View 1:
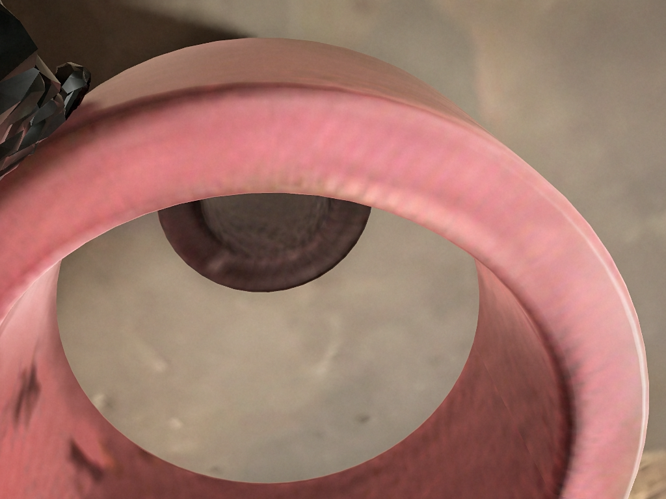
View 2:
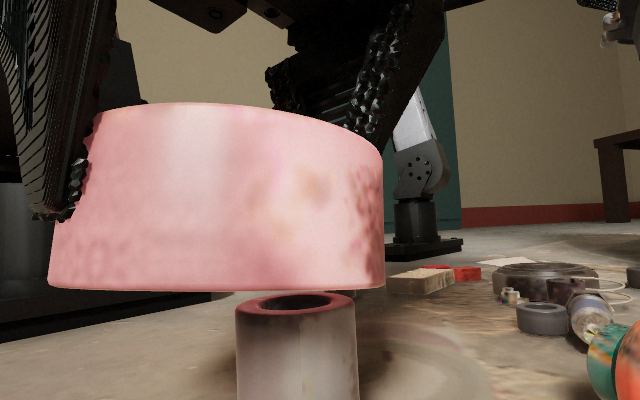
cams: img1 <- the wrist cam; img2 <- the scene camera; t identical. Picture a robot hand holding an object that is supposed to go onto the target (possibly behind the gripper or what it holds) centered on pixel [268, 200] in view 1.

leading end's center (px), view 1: [273, 318]
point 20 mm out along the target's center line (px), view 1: [289, 281]
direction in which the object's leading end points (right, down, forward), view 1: [-0.08, -0.40, 0.91]
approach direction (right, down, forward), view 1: [-0.18, -0.46, 0.87]
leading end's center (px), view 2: [231, 284]
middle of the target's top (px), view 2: [295, 301]
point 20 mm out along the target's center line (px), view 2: [291, 216]
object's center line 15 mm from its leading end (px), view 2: [235, 220]
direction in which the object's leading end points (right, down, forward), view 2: [-0.01, 0.98, -0.19]
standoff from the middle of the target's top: 4.9 mm
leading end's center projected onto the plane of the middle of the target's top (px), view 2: [232, 306]
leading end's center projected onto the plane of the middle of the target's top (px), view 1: [269, 298]

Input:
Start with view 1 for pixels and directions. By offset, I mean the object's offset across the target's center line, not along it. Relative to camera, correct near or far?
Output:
Near

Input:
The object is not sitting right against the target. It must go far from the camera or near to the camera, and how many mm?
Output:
Near to the camera, by 14.2 mm.

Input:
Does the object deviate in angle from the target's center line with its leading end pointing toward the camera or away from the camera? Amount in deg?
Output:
5° away

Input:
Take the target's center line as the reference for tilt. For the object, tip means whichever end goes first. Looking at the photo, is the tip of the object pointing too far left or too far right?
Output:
It's pointing too far right.

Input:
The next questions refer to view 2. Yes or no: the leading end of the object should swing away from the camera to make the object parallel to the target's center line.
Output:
yes

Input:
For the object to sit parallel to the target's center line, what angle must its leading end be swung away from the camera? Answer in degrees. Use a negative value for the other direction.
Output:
6

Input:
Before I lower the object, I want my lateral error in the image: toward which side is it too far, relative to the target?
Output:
The left.
